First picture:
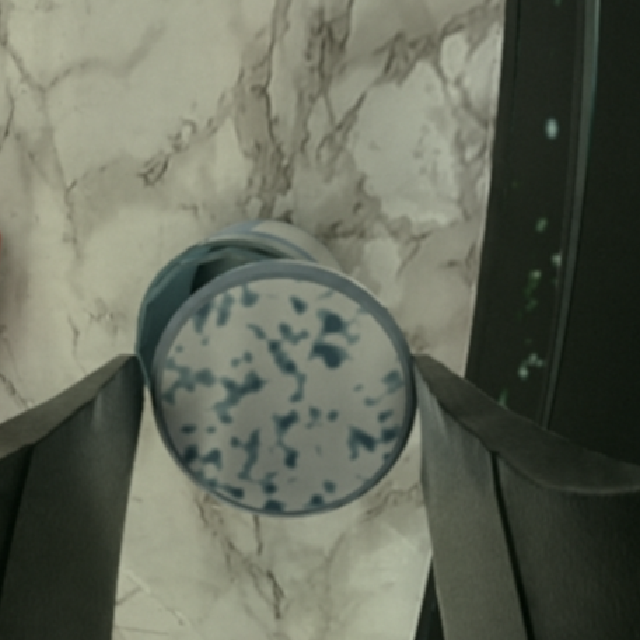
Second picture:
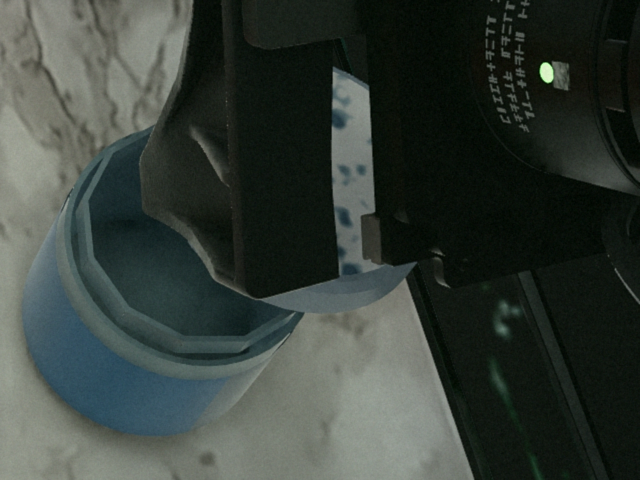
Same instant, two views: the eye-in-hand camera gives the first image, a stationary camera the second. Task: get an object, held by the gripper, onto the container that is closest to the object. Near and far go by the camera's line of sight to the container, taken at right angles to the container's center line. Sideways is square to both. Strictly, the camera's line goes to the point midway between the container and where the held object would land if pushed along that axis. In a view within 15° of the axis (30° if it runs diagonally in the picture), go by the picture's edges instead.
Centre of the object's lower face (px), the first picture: [284, 388]
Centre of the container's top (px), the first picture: [230, 354]
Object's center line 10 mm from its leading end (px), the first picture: [282, 400]
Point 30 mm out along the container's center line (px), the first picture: [202, 395]
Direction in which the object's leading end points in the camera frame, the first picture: [-0.03, -0.14, 0.99]
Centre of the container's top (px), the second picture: [202, 229]
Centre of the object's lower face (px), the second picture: [294, 191]
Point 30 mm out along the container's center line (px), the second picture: [238, 174]
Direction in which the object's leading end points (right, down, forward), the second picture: [-0.36, 0.51, 0.78]
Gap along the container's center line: 17.2 mm
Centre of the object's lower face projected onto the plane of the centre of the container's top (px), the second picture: [272, 222]
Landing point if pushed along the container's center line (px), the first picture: [293, 365]

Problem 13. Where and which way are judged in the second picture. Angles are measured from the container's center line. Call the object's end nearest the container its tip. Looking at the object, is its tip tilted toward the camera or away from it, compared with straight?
toward

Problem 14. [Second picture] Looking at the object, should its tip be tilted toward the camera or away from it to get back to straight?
away

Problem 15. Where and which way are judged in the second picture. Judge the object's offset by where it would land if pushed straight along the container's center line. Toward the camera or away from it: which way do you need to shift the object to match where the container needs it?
Toward

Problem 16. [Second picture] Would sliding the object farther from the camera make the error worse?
Yes

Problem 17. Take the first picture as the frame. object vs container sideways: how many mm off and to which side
16.9 mm, right

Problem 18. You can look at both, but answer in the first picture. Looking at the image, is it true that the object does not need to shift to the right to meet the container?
Yes
